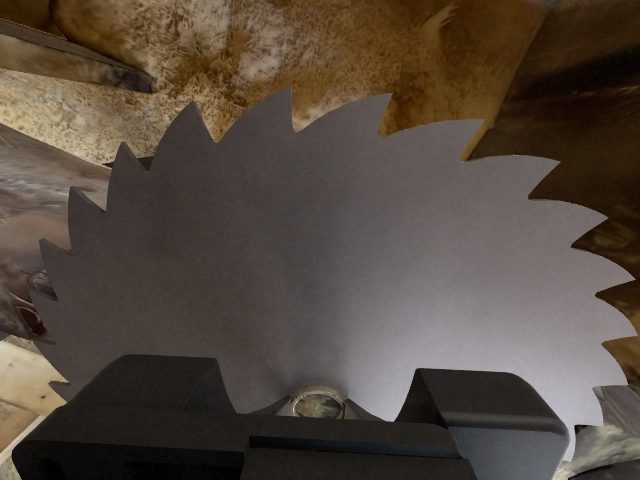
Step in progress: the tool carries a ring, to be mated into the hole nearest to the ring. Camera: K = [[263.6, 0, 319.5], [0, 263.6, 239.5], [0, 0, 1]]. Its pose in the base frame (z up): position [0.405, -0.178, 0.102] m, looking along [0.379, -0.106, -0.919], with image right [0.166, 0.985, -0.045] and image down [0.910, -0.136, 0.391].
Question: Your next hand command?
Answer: Tilt the ring's back end 3.9 degrees away from the camera, pivoting on its leading end. Move the ring 1.8 mm away from the camera. Then slide it straight in.

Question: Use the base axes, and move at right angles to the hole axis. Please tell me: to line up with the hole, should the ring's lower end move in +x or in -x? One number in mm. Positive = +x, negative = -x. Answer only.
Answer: 1.7

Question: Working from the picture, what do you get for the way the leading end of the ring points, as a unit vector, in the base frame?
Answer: [0.07, -0.02, -1.00]

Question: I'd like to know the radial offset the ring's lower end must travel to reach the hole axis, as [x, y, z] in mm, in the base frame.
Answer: [1.7, -0.7, 0.0]

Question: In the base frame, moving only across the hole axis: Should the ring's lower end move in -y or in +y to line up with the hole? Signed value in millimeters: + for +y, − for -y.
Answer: -0.7

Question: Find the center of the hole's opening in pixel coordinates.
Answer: [317, 404]

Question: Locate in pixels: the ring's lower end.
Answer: [318, 406]

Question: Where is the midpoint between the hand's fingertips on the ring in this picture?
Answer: [316, 404]

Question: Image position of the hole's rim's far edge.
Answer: [316, 422]

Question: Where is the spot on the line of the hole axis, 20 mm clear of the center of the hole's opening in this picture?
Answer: [315, 444]

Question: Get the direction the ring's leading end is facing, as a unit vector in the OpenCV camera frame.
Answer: [0.04, -0.33, 0.94]

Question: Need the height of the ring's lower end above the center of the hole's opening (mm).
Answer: 2.3 mm

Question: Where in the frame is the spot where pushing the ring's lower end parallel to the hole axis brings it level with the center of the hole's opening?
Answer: [318, 402]

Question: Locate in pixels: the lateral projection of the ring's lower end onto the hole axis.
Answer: [317, 408]
